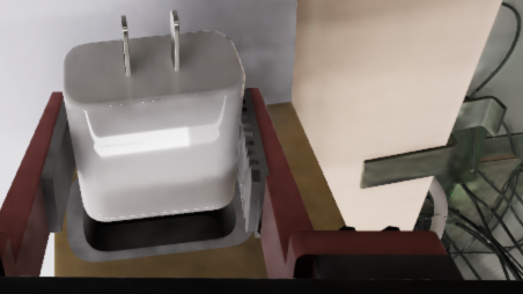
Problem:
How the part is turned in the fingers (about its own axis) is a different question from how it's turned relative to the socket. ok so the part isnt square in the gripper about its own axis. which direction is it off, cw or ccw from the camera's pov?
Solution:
ccw
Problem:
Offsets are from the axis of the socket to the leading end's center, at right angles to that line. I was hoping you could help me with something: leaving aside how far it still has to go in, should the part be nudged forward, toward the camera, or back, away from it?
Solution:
back
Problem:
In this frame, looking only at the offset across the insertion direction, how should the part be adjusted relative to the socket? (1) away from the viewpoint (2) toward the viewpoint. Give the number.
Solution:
1
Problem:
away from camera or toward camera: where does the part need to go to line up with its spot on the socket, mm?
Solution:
away from camera, 3.5 mm
